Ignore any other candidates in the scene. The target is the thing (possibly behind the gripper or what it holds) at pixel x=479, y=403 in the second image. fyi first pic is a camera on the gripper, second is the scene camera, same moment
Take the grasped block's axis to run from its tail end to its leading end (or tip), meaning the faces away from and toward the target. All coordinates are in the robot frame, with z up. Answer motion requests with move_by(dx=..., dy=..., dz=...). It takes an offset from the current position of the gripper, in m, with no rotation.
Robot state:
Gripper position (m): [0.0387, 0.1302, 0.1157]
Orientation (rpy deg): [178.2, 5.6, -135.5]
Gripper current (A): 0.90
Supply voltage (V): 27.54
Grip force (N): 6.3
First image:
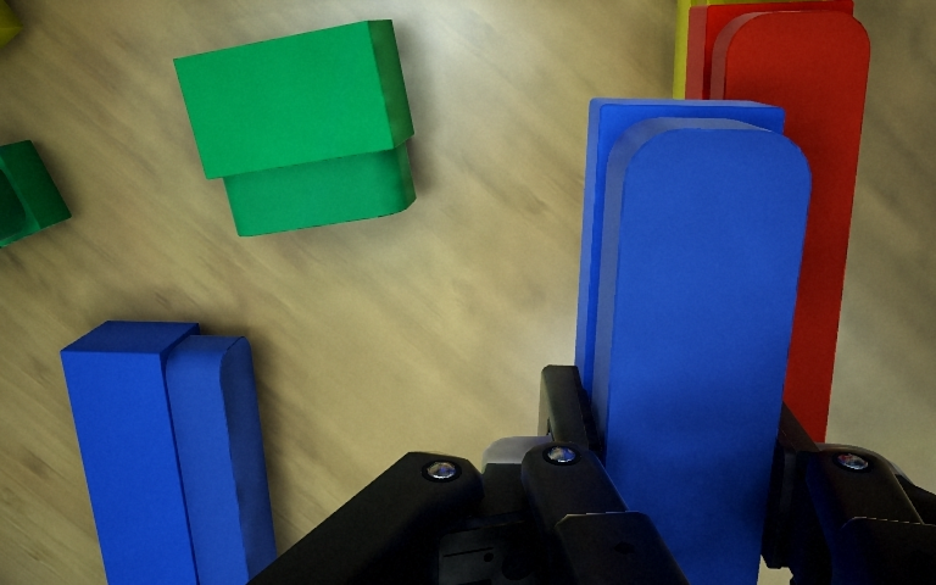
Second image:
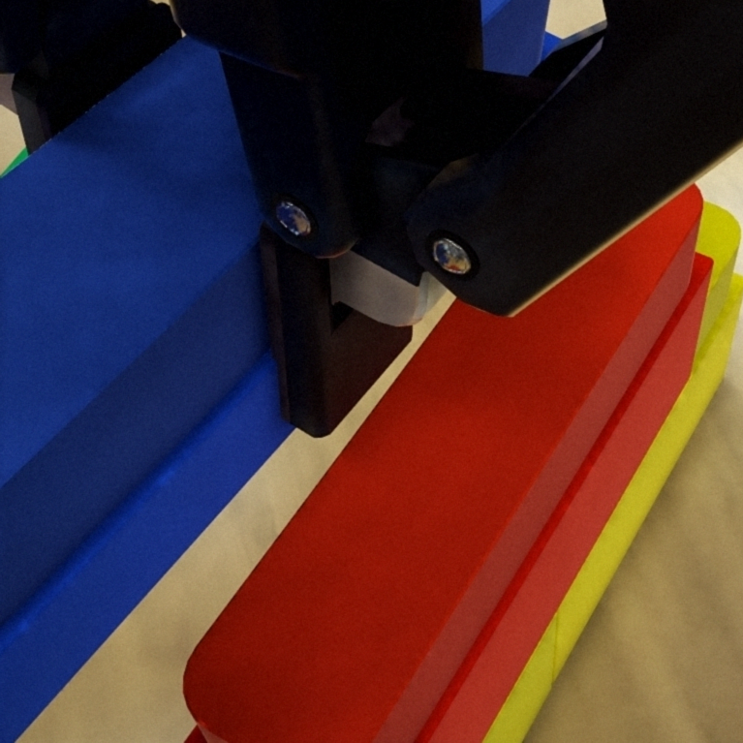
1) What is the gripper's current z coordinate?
0.1157
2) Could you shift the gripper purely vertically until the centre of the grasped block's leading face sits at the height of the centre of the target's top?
move_by(dx=0.0000, dy=0.0000, dz=-0.0181)
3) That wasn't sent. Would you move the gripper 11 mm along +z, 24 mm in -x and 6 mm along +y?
move_by(dx=-0.0240, dy=0.0060, dz=0.0110)
